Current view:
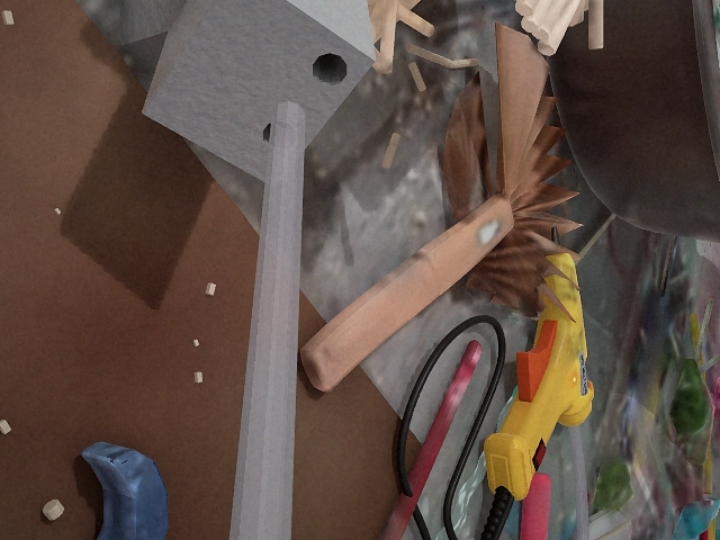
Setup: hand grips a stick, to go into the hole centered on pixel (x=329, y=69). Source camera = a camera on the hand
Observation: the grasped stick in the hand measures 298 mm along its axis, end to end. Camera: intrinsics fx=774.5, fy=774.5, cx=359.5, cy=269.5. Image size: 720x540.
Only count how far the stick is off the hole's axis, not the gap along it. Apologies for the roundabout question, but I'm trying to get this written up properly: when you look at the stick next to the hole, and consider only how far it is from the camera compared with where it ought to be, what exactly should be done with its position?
Move it closer to the camera
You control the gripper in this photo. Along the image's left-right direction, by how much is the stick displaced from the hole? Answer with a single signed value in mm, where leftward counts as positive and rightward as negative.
+8.9 mm
